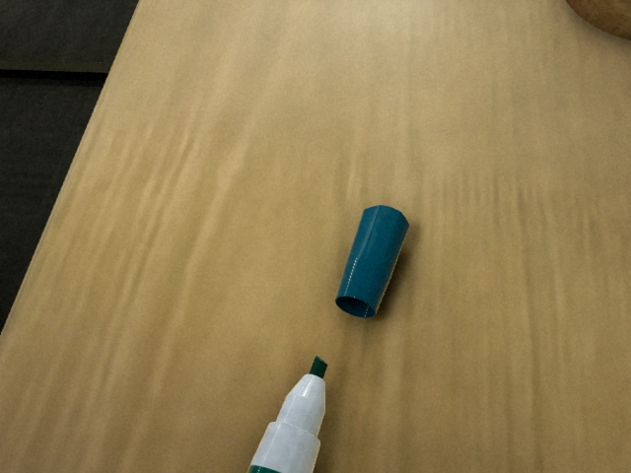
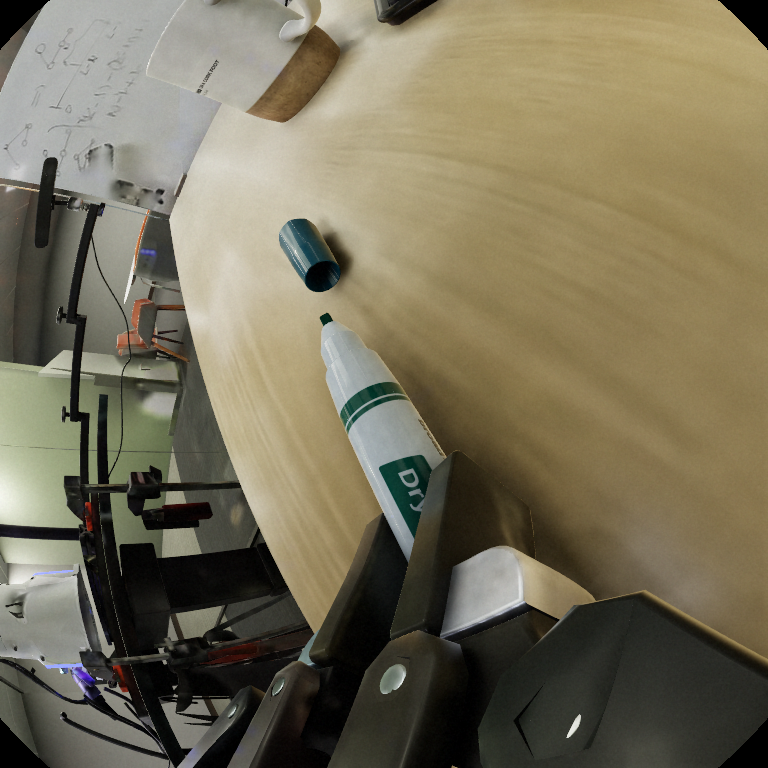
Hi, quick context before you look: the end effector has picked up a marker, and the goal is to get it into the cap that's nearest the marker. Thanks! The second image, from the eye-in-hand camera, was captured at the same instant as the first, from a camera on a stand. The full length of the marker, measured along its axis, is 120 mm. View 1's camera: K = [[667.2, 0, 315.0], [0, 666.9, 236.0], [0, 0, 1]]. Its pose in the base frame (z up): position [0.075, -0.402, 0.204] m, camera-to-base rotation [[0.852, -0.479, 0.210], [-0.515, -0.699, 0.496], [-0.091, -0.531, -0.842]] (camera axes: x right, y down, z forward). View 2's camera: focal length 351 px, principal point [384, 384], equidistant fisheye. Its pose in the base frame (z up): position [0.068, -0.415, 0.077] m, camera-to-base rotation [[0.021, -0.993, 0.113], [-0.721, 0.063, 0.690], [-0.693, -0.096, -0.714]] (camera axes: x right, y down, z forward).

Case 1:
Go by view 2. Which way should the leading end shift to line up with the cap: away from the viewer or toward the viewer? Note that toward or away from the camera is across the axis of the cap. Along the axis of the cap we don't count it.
away
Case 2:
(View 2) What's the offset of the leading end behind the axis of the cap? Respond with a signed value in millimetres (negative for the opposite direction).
-2
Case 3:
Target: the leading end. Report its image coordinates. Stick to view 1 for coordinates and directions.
[321, 356]
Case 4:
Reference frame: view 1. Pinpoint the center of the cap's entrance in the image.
[355, 307]
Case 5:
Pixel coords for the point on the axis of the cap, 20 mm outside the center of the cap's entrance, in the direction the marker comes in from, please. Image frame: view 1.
[335, 363]
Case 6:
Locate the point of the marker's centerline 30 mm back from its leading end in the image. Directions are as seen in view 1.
[286, 452]
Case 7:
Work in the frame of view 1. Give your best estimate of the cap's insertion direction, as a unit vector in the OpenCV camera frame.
[0.33, -0.81, 0.49]
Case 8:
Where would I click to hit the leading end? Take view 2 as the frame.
[324, 316]
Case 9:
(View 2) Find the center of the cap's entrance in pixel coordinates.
[322, 276]
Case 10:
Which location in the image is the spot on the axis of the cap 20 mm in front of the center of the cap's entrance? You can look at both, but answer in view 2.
[342, 308]
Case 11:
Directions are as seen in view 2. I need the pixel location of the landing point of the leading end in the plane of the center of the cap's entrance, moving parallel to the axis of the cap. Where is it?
[305, 280]
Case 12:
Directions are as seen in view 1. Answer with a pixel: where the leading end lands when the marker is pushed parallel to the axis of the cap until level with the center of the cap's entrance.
[343, 296]
